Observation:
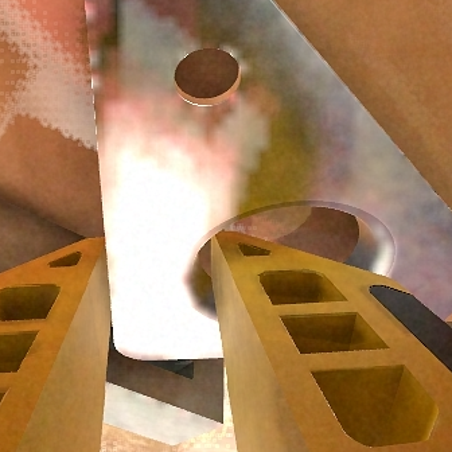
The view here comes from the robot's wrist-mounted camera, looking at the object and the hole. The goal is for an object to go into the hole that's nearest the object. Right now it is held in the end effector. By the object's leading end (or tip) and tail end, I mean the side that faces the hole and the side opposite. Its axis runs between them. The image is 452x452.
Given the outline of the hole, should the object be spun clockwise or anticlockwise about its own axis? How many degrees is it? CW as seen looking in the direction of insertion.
clockwise, 6°
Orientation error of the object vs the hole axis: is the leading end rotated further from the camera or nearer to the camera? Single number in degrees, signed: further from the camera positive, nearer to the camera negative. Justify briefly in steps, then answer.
If it were straight, the object would be seen about 32° from end-on
It's seen about 47° from end-on
Its tail end leans 47 - 32 = 15° further from the camera, so its leading end points nearer to the camera
Final answer: -15
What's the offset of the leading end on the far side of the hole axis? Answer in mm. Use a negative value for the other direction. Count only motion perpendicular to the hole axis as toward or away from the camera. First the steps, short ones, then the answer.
Leading end at (126, 352), hole at (136, 348)
Gap along the axis ≈ 3.3 mm
Pushed straight in, it lands at (119, 356)
Its miss has a component of 18.9 px nearer to the camera
Scale that way ≈ 3.56 px/mm
Offset = 18.9 / 3.56 = 5.3 mm
Final answer: -5.3
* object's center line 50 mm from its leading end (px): (294, 265)
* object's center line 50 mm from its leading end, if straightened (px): (253, 264)
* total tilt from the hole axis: 16°
